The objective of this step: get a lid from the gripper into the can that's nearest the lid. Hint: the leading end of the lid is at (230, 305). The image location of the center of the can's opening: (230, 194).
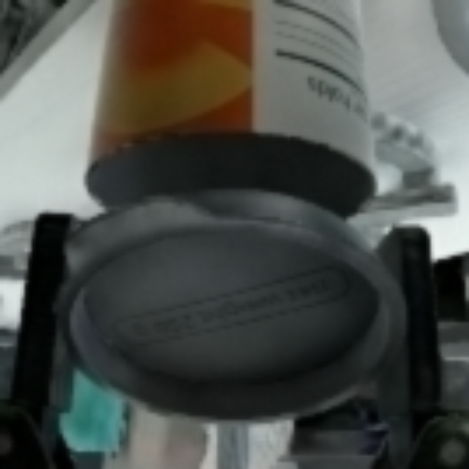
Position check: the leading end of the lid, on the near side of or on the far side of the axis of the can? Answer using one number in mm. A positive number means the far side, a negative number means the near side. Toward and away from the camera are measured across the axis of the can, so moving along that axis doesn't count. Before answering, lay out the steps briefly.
Leading end at (230, 305), can at (230, 194)
Gap along the axis ≈ 26.4 mm
Pushed straight in, it lands at (233, 180)
Its miss has a component of 14.5 px to the near side
Scale that way ≈ 1.73 px/mm
Offset = 14.5 / 1.73 = 8.4 mm
So: -8.4

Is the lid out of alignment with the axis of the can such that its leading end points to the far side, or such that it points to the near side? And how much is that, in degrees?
27° to the far side

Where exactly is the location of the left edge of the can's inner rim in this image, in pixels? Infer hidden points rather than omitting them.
(91, 191)

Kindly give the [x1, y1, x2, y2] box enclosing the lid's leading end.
[77, 189, 385, 384]

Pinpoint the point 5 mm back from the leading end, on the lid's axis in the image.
(230, 325)

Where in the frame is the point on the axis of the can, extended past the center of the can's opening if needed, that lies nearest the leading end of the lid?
(227, 312)
